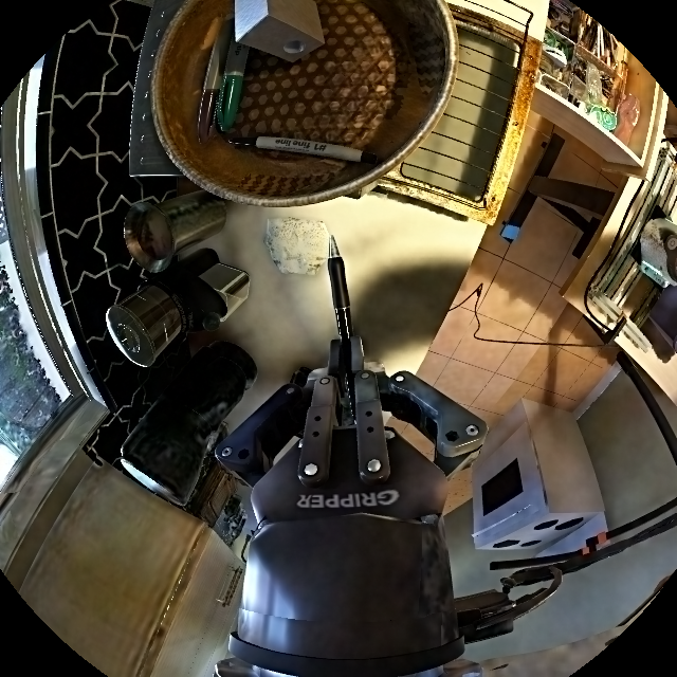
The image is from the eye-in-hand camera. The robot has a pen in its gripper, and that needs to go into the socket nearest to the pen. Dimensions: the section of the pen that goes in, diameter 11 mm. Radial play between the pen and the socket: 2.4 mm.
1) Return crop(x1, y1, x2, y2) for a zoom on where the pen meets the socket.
crop(100, 0, 520, 420)
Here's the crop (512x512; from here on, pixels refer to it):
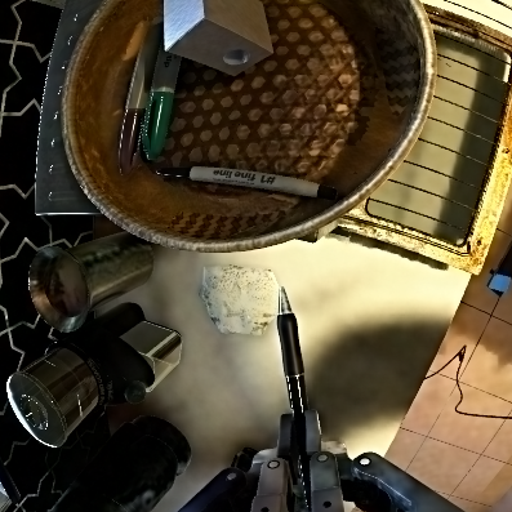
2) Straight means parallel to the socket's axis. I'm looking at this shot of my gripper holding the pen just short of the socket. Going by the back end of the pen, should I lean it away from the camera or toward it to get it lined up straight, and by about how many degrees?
Away from the camera, 3°
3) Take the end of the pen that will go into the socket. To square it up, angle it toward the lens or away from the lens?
Toward the lens
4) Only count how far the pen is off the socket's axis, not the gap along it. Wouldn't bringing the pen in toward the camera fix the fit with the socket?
Yes
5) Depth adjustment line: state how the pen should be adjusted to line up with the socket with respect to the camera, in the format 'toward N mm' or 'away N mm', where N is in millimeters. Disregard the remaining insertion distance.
toward 3.4 mm
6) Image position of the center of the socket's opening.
(236, 57)
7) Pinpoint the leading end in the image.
(281, 286)
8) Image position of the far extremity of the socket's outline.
(238, 64)
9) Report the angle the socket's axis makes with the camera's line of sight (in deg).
48°
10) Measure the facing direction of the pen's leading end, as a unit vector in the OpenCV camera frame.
[-0.15, -0.95, -0.26]
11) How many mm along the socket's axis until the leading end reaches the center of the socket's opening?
154.0 mm
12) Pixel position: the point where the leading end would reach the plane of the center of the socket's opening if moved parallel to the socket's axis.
(244, 59)
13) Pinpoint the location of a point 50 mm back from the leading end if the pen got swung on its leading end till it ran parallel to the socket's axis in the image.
(294, 377)
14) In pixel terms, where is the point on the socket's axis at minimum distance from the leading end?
(272, 287)
